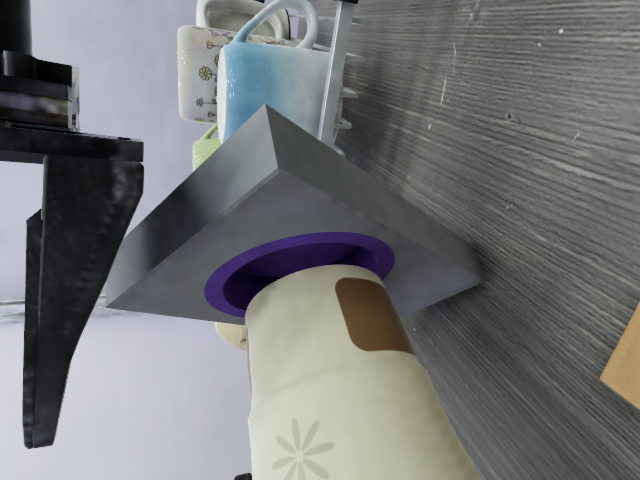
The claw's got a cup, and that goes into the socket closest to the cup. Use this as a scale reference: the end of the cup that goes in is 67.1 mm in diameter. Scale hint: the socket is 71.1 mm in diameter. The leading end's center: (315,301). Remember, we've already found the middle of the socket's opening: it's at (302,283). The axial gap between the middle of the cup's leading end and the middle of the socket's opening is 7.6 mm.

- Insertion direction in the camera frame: [-0.20, -0.85, 0.49]
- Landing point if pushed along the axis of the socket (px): (312,286)
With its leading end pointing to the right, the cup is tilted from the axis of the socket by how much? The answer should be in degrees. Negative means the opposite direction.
-1
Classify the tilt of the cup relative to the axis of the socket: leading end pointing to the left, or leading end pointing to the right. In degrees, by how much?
Left, 1 degree
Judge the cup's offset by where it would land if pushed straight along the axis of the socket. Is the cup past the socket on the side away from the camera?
Yes
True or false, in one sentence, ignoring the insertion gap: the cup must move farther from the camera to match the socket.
False, it must not move farther from the camera.
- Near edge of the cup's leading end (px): (308,264)
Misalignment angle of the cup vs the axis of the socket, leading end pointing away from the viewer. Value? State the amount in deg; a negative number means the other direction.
8
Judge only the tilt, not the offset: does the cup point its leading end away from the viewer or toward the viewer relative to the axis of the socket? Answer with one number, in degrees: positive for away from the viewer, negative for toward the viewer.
8
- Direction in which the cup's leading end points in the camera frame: [-0.21, -0.77, 0.60]
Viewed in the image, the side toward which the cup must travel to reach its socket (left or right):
Left
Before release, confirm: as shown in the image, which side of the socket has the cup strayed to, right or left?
Right
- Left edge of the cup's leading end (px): (249,317)
